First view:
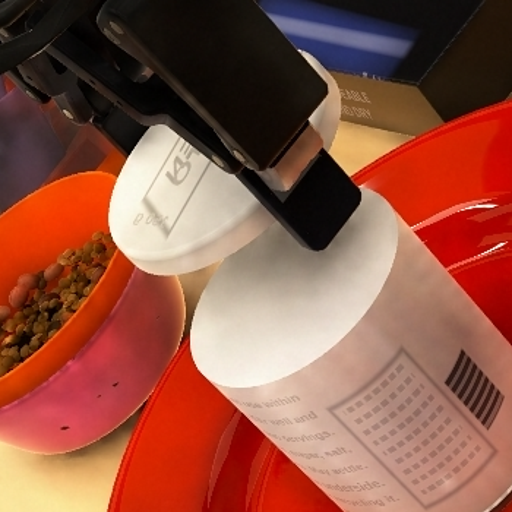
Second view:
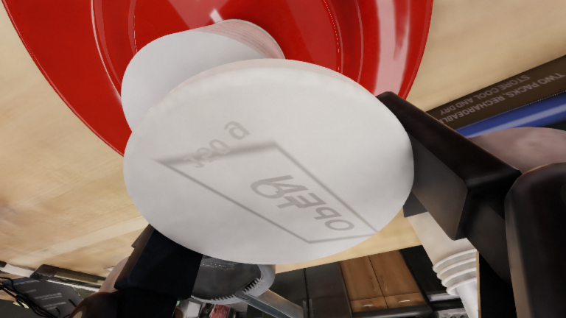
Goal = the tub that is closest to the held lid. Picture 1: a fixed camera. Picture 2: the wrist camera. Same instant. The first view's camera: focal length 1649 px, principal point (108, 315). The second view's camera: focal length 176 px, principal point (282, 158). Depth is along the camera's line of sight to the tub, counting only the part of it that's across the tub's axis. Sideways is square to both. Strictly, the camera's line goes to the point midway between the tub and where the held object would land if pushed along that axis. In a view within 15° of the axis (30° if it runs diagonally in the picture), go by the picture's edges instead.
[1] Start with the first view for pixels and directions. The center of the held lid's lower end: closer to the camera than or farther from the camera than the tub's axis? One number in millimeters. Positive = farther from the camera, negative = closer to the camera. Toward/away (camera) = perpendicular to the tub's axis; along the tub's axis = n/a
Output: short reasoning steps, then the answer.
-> The first view: leading end at (229, 168), tub at (290, 283)
The second view: leading end at (274, 190), tub at (218, 133)
Let g be the gap along the axis, d the offset away from the first view's camera, and s the offset to the right in the first view
s ≈ 10.2 mm
In the first view it looks 36.9 mm out along the axis: 0.84 g + 0.55 d - 0.01 s = 36.9
In the second view it looks 10.4 mm out along the axis: 0.58 g - 0.56 d + 0.59 s = 10.4
Solving: g = 29.3 mm, d = 22.5 mm
Answer: 22.5
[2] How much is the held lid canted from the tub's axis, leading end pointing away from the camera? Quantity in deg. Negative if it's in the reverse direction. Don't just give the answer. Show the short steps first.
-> Leading end at (229, 168)
10 mm back along its center line: (208, 146)
If it were straight, that would be at (208, 145)
The difference has a component of 0.2 px closer to the camera
At about 1.62 px/mm, that's 0.2 / 1.62 = 0.1 mm
Its rear end leans asin(0.1 / 10) = 1° that way, so its leading end points farther from the camera
Answer: 1
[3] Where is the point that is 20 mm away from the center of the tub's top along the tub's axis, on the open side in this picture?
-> (249, 241)
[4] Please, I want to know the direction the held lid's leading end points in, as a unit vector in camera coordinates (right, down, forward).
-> [0.64, 0.58, 0.50]
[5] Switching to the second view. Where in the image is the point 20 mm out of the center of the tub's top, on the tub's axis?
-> (205, 162)
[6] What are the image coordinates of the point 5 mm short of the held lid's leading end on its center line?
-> (274, 202)
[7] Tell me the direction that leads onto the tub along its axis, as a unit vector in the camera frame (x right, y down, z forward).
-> [-0.05, -0.64, 0.77]
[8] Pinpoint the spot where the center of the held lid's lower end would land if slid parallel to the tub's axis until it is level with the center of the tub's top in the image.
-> (273, 141)
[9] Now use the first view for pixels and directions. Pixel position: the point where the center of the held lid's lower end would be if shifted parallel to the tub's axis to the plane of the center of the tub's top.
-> (287, 230)
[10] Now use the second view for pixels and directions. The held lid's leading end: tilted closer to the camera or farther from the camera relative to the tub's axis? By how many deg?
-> 0°
